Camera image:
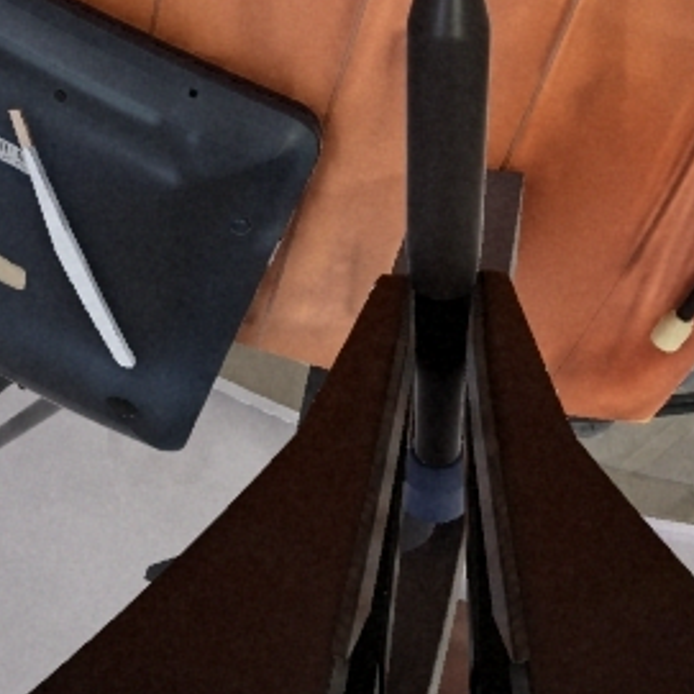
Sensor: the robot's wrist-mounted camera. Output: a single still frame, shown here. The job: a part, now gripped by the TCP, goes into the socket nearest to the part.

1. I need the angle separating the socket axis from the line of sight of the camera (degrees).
27.1
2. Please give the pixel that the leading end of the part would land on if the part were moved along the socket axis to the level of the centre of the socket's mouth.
(435, 510)
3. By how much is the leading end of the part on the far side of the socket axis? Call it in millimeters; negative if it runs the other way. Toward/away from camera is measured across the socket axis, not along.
2
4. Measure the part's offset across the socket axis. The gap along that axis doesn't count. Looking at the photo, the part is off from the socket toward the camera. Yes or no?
No
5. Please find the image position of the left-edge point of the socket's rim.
(354, 519)
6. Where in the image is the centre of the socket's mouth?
(394, 520)
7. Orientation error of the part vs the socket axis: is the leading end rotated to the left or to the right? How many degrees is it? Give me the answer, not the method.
0.3° left
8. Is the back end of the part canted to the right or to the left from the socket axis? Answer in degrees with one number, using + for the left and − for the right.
-0.3
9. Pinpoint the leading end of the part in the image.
(435, 499)
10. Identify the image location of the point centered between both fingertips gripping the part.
(442, 296)
